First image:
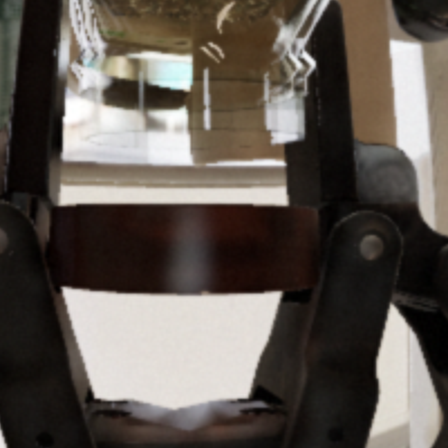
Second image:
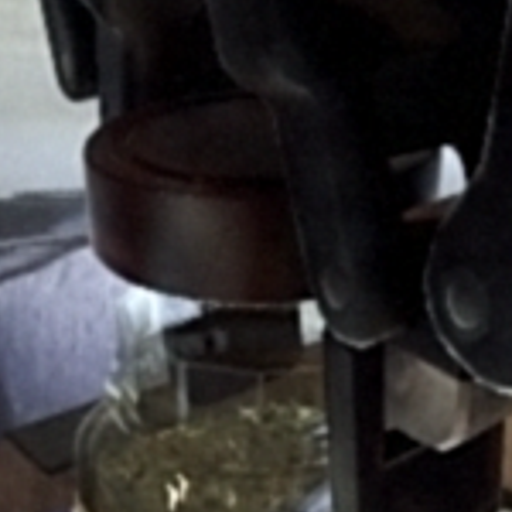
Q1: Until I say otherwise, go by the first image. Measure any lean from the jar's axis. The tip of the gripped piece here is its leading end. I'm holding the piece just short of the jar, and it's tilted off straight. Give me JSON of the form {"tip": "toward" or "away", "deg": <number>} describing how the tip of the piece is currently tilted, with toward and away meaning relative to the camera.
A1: {"tip": "away", "deg": 4}
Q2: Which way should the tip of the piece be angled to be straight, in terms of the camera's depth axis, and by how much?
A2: Toward the camera, 4°
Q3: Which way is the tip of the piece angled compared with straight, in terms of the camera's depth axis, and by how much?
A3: Away from the camera, 4°
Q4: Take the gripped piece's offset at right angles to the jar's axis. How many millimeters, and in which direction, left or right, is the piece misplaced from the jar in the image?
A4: 1.8 mm, left
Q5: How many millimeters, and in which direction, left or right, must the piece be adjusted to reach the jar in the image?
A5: 1.8 mm, right
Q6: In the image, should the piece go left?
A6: No
